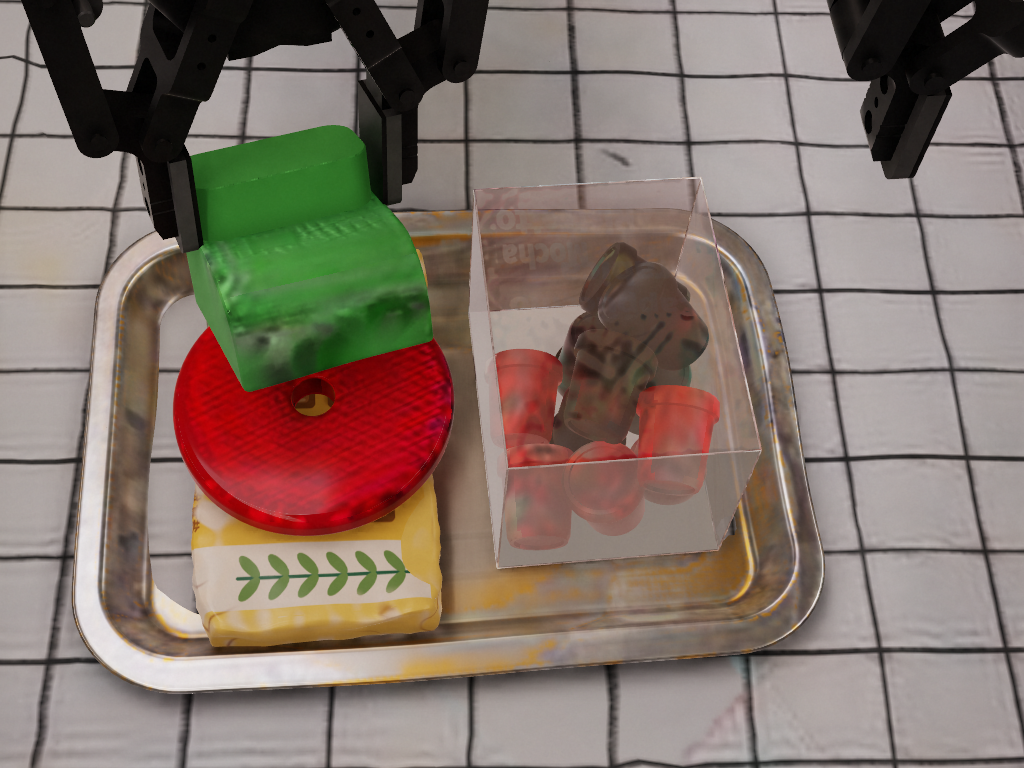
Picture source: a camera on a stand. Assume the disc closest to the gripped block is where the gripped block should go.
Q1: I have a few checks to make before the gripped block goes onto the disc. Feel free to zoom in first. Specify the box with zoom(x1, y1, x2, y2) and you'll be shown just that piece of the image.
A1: zoom(0, 100, 520, 620)
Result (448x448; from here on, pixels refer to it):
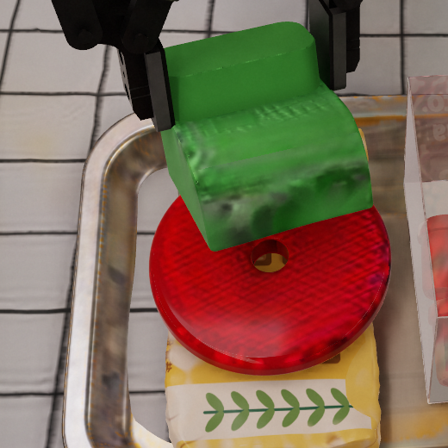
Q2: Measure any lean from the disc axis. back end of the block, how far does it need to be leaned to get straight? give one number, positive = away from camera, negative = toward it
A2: -26.2°
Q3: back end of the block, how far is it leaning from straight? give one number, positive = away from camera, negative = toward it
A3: +26.2°
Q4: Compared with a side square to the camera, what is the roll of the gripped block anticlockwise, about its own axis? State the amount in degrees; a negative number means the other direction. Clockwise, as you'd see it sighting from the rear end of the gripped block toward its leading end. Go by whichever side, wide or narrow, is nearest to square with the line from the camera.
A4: 13.5
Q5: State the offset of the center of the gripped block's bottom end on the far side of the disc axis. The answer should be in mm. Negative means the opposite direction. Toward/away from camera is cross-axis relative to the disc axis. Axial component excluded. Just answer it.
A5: 12.8
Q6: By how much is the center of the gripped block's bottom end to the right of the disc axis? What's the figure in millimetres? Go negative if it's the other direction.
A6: 3.7
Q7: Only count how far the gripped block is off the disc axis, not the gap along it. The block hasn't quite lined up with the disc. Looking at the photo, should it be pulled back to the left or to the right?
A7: It should be pulled back to the left.
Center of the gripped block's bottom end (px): (269,191)
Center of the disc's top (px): (268,255)
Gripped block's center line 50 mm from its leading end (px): (251,75)
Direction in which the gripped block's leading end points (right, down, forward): [0.05, 0.83, 0.56]
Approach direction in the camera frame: [-0.05, 0.50, 0.86]
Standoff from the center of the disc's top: 27.6 mm
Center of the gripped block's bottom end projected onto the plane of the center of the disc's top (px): (274,227)
